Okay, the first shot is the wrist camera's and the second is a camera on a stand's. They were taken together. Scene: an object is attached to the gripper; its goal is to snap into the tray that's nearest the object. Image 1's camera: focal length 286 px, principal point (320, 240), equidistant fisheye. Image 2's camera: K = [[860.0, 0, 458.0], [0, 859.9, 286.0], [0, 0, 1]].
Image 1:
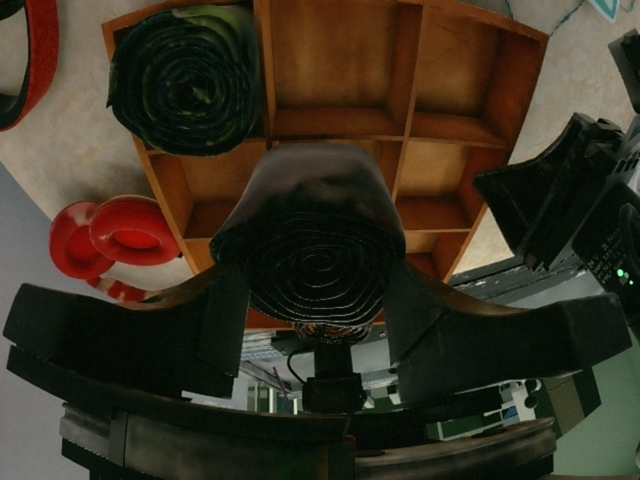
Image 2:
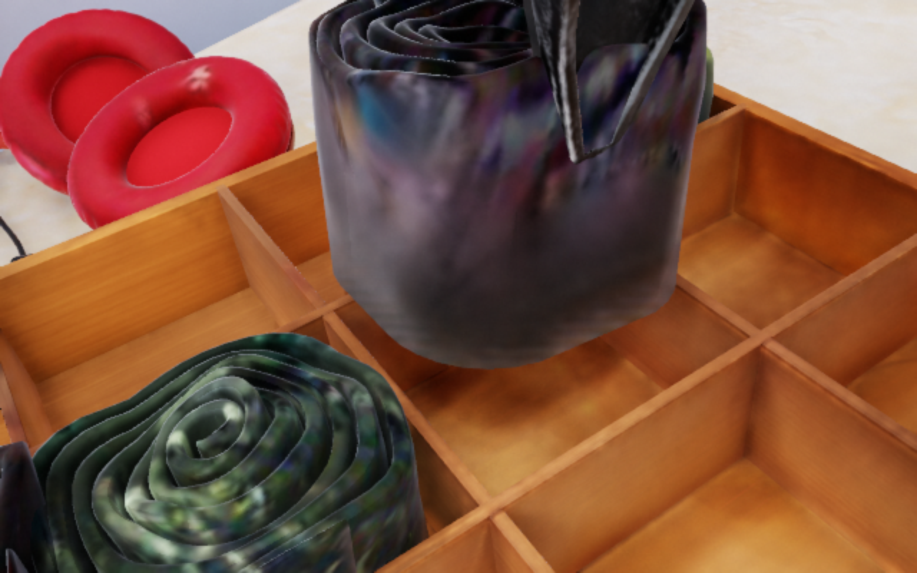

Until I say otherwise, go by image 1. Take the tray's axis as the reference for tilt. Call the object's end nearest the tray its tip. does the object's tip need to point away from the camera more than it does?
no
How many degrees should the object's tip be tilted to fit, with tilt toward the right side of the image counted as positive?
-2.9°
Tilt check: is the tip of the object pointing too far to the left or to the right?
right
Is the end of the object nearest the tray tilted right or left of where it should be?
right
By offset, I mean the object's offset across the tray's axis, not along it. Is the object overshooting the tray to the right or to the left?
left
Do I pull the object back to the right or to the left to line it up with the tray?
right
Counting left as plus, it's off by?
13.8 mm
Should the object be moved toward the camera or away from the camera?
away from the camera
